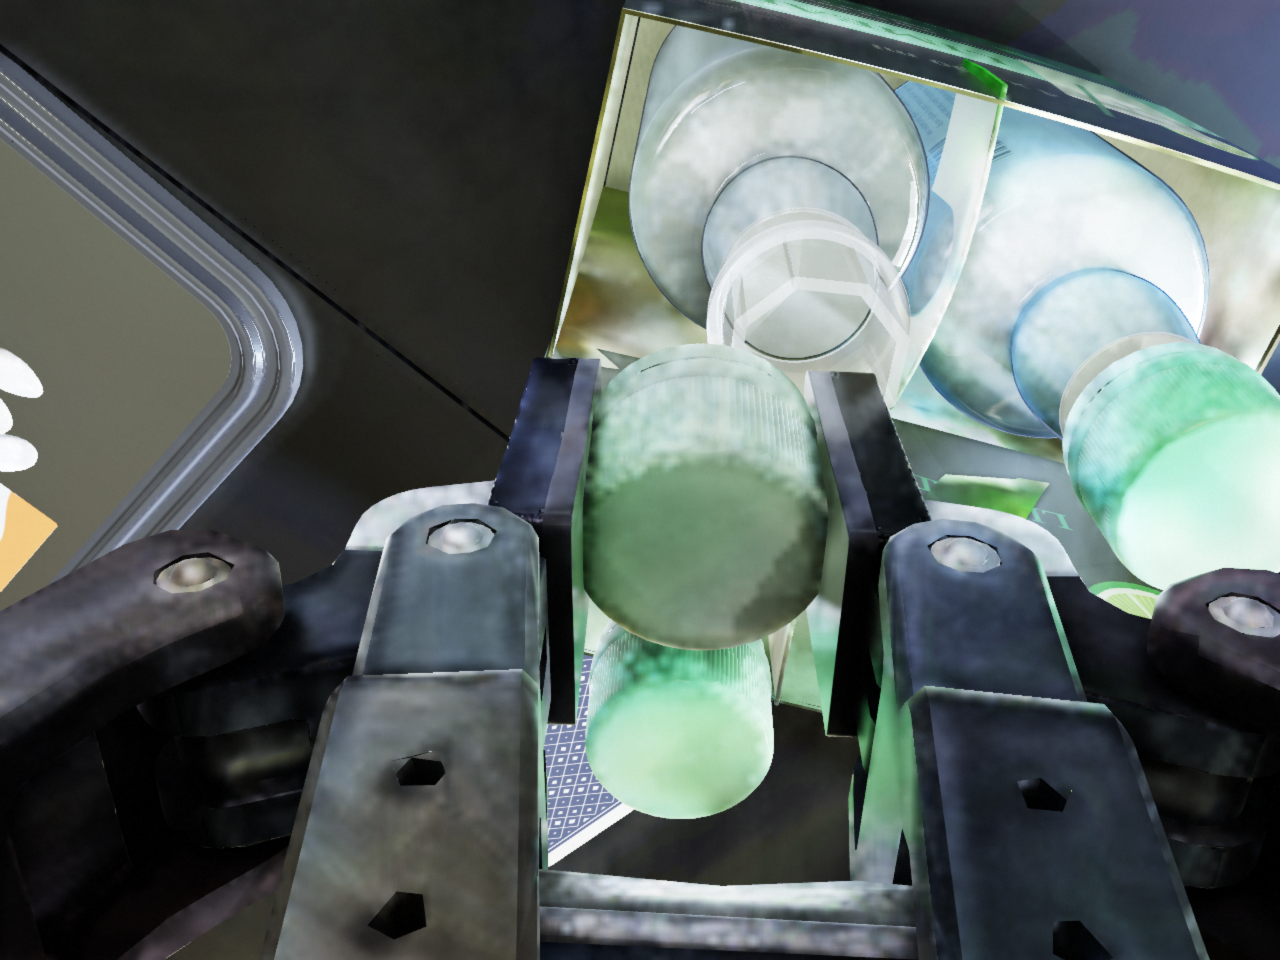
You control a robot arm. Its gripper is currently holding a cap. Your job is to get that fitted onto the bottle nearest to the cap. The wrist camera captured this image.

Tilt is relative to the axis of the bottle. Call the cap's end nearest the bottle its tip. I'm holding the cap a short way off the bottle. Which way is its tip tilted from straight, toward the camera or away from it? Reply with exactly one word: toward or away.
toward
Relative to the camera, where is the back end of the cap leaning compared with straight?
Away from the camera
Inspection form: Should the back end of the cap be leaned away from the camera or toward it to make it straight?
The back end should be leaned 5° toward the camera.
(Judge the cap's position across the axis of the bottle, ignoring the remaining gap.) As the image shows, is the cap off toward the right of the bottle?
No
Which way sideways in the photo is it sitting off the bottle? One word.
left
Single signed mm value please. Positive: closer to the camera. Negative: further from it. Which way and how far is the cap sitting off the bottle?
-4.9
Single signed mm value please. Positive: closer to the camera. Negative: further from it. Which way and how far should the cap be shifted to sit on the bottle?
4.9
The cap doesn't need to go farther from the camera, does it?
No, it doesn't.
